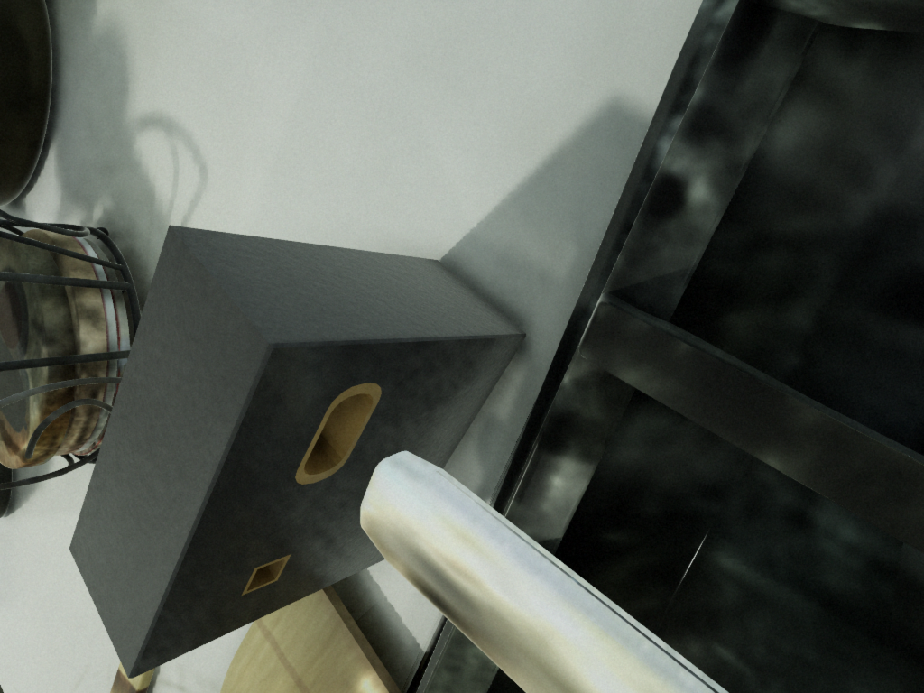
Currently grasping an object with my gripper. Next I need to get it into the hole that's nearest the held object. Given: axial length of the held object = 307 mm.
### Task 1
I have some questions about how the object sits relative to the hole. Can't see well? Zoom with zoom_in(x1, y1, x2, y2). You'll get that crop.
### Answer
zoom_in(160, 193, 660, 693)
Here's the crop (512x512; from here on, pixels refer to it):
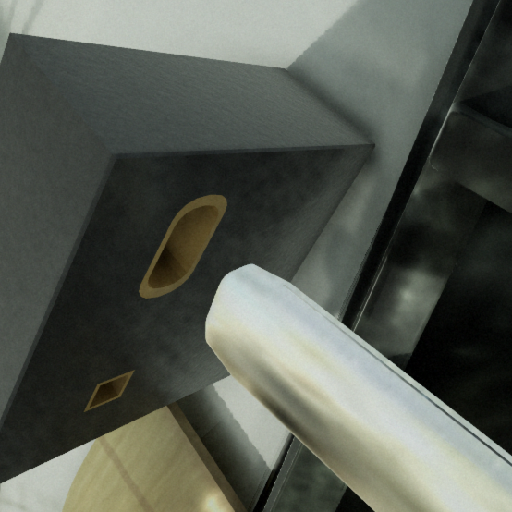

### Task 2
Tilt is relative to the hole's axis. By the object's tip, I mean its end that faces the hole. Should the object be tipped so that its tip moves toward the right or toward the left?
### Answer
Its tip should move toward the right.

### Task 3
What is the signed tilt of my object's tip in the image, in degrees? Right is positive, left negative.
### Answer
-8.7°

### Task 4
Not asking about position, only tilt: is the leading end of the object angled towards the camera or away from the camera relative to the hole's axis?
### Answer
away

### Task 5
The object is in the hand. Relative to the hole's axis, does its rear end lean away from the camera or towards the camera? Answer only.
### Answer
towards

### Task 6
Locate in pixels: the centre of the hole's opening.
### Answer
(183, 247)

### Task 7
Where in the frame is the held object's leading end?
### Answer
(223, 297)

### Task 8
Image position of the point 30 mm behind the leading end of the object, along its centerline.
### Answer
(356, 409)

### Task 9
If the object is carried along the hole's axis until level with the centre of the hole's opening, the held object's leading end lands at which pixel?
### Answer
(182, 248)

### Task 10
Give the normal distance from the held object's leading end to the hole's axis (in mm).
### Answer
0.2 mm
